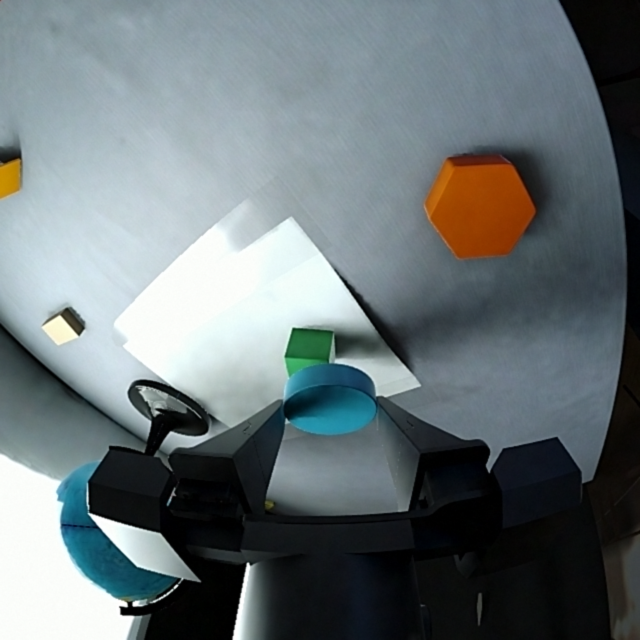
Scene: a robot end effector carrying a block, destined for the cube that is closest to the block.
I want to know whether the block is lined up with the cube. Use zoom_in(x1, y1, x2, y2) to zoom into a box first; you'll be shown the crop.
zoom_in(250, 310, 440, 500)
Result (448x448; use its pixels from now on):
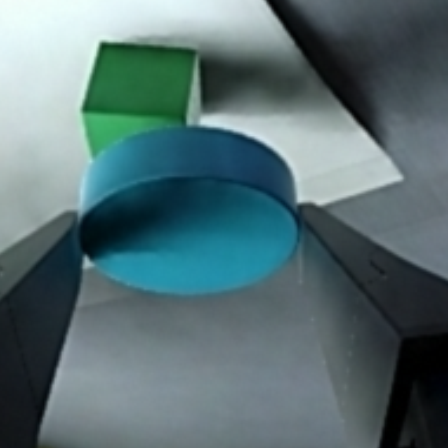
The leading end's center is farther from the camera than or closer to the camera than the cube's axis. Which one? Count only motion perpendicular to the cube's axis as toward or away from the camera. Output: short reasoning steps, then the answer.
Leading end at (188, 192), cube at (137, 149)
Gap along the axis ≈ 13.4 mm
Pushed straight on, it lands at (194, 149)
Its miss has a component of 9.9 px closer to the camera
Scale that way ≈ 2.37 px/mm
Offset = 9.9 / 2.37 = 4.2 mm
Answer: Closer
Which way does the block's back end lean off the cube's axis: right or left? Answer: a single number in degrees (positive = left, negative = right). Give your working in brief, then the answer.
Leading end at (188, 192)
10 mm back along its center line: (188, 227)
If it were straight, that would be at (183, 227)
The difference has a component of 5.1 px right
At about 4.28 px/mm, that's 5.1 / 4.28 = 1.2 mm
Its back end leans asin(1.2 / 10) = 7° that way, so its leading end points left
Answer: -7
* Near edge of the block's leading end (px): (203, 123)
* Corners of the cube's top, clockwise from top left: (77, 111), (187, 118), (192, 184), (93, 176)
